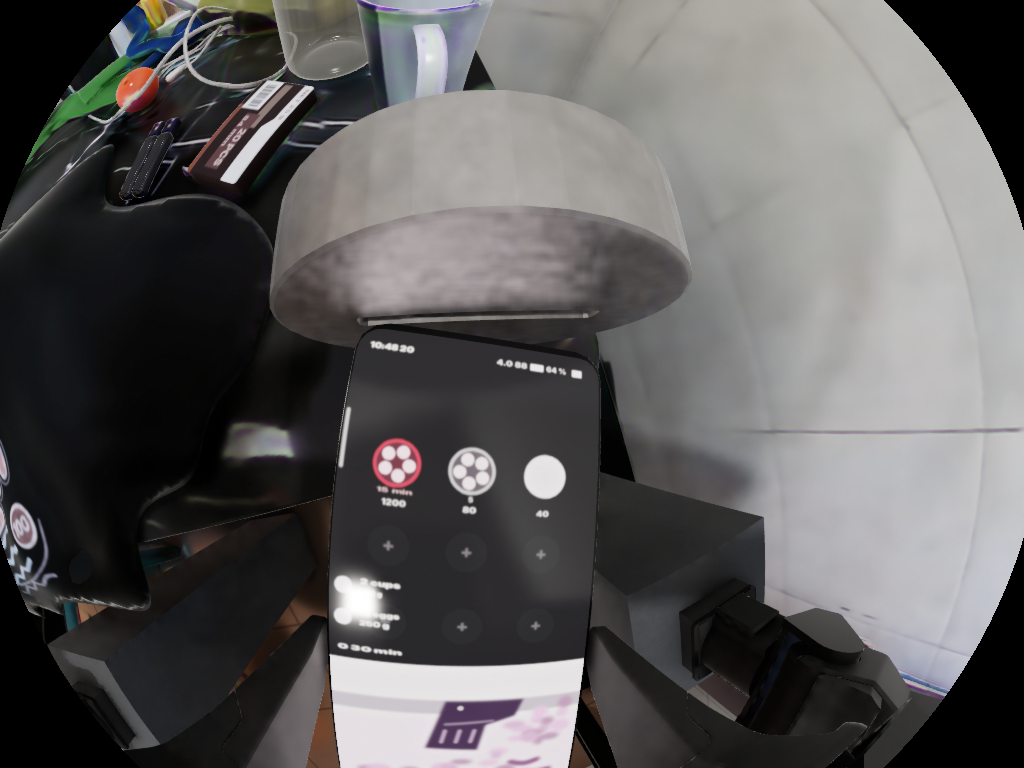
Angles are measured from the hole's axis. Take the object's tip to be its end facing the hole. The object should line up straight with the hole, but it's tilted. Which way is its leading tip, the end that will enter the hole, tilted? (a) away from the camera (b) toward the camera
a
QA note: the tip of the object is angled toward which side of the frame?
Right
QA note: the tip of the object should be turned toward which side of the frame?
Left
